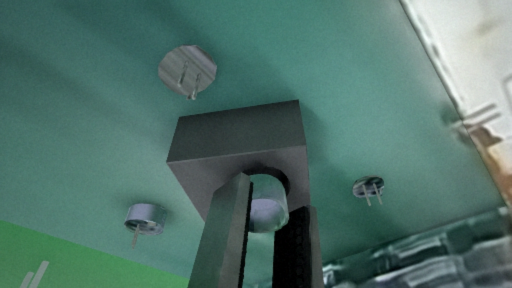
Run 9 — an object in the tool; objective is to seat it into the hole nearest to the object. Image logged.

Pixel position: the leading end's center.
(260, 192)
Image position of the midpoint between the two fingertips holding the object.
(265, 205)
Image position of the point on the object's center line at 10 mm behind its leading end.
(261, 210)
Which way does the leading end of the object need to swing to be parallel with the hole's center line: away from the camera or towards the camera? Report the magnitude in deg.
5° towards
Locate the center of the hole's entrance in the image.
(263, 186)
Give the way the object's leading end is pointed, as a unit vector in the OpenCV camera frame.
[-0.04, -0.66, 0.75]
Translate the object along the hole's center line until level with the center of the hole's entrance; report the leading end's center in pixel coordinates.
(260, 185)
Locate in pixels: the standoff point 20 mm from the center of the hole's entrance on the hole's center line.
(264, 225)
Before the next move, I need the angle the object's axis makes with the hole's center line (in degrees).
5
